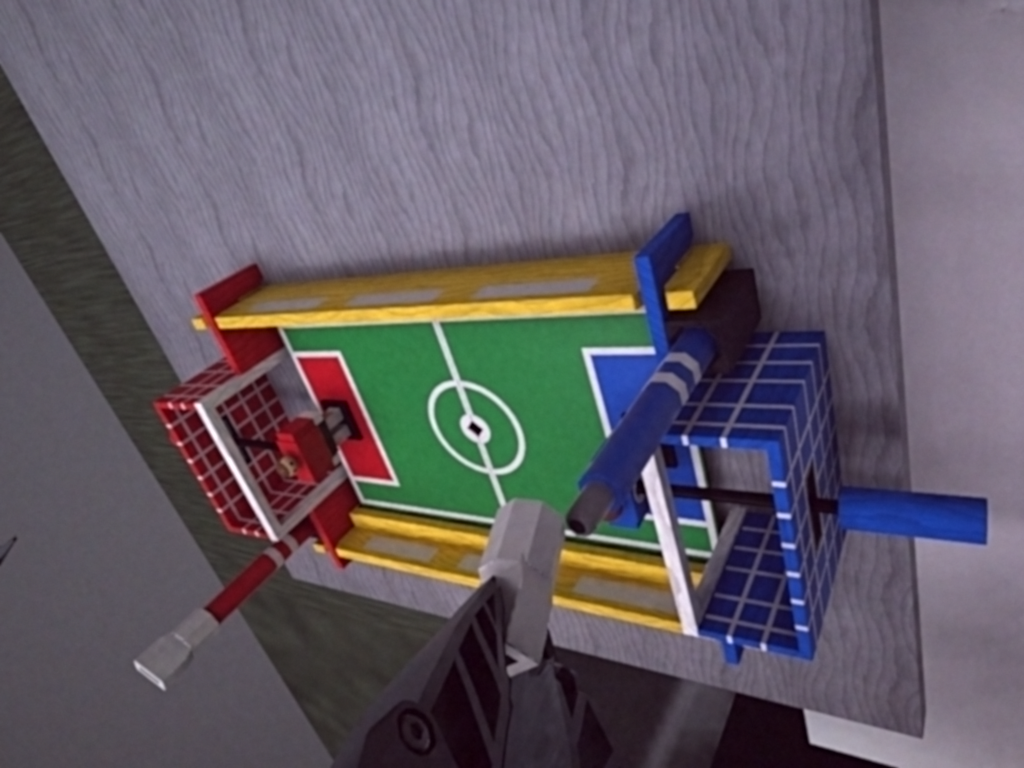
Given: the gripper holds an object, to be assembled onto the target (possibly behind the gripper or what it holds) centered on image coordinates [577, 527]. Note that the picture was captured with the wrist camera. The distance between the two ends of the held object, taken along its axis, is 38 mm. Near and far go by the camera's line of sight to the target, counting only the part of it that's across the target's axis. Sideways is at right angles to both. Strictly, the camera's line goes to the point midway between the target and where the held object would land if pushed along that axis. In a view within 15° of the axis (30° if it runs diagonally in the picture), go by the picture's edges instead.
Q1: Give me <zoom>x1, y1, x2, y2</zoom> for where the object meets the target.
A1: <zoom>420, 460, 640, 680</zoom>
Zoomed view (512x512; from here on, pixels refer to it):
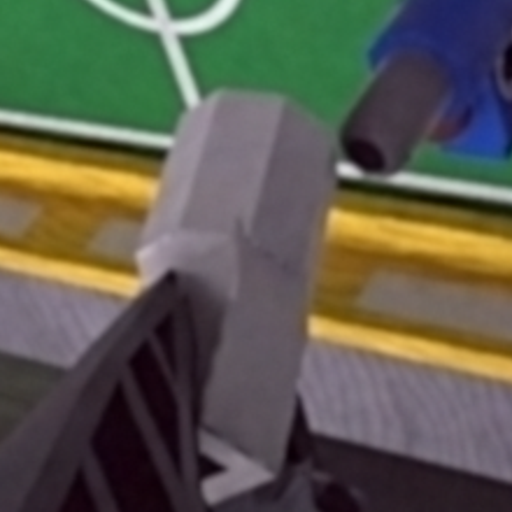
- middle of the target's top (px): (366, 156)
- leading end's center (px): (260, 142)
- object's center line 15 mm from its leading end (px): (227, 262)
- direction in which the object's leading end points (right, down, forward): [0.23, -0.63, 0.74]
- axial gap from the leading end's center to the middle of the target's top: 5.6 mm
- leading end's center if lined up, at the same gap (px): (342, 192)
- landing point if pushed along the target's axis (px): (286, 108)
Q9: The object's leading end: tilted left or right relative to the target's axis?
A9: left
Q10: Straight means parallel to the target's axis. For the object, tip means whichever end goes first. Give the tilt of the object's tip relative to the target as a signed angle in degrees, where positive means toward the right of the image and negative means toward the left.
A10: -16°
